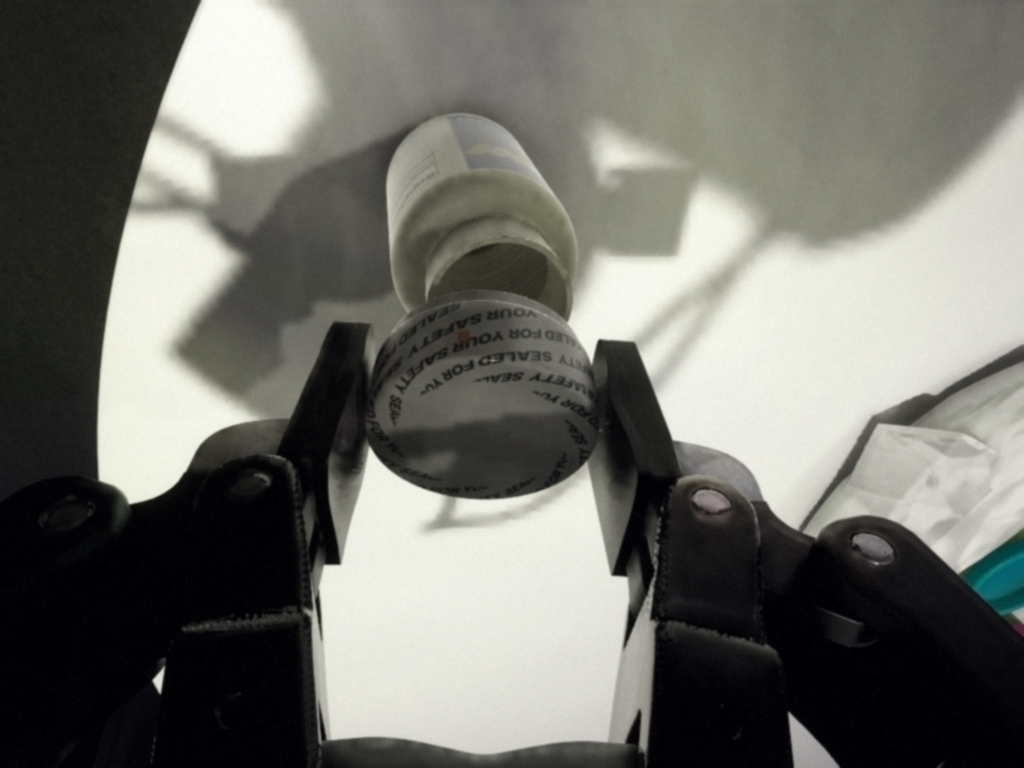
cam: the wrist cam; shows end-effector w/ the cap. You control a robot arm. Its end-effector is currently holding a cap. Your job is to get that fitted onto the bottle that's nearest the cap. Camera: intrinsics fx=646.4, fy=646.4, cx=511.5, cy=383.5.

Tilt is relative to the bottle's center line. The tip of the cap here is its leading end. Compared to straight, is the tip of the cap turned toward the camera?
Yes
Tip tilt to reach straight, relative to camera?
10.7° away from the camera.
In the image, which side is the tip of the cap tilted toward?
Right
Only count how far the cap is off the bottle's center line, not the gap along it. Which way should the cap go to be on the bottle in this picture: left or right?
right
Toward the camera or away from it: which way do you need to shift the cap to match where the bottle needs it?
Away
